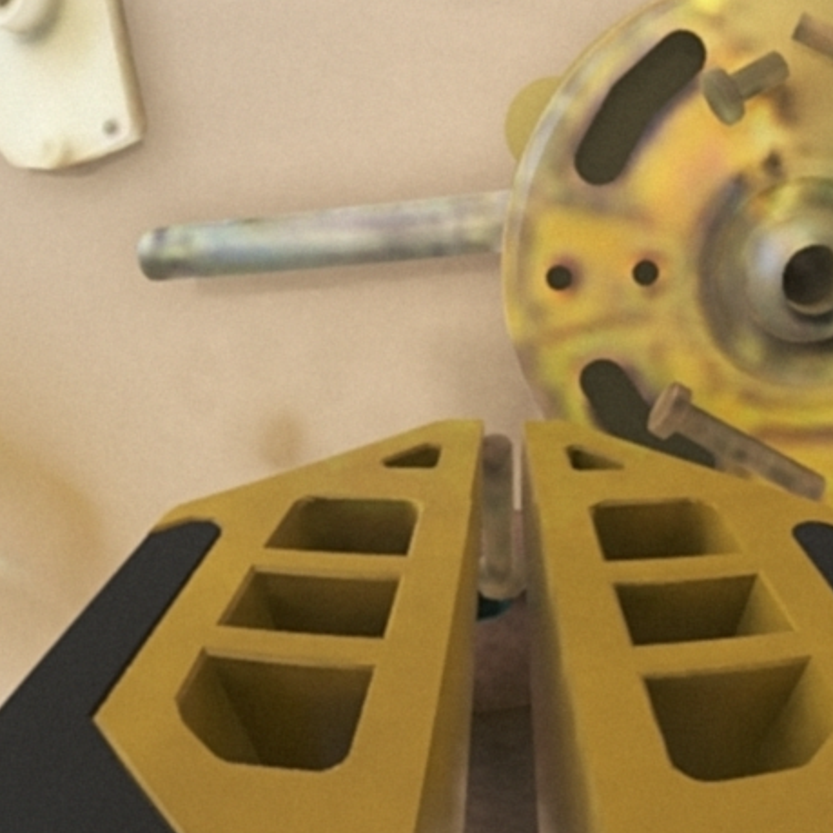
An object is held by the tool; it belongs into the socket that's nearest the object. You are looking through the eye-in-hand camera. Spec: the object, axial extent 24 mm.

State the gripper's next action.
Tilt the object's tail end 5.6° farther from the camera, pivoting on its leading end. Shift the object 2.9 mm left and 1.8 mm closer to the camera. Then guide it straight in.
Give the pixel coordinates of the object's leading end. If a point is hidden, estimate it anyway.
[501, 580]
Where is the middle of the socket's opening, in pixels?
[478, 597]
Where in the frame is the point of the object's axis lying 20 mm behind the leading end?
[496, 469]
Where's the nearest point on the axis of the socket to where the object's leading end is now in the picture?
[478, 591]
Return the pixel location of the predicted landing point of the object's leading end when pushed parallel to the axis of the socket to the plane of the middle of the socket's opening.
[501, 586]
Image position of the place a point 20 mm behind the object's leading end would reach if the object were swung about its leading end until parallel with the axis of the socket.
[499, 458]
